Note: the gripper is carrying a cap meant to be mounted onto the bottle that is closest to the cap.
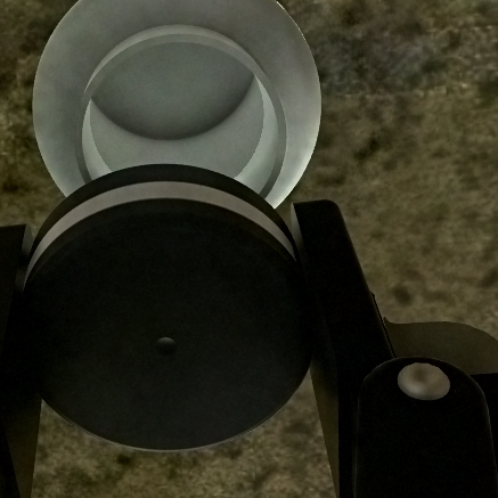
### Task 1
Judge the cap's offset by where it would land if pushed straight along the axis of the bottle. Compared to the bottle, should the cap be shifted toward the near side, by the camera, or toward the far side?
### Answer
Toward the near side, 19.3 mm.

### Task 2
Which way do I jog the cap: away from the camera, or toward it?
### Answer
toward

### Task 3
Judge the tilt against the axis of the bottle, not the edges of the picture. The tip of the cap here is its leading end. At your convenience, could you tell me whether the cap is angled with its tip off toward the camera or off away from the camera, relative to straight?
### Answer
Toward

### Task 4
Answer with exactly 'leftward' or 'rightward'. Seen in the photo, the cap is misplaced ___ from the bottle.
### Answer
leftward

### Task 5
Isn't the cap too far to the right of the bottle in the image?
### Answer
No

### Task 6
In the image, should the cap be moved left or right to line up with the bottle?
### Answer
Right
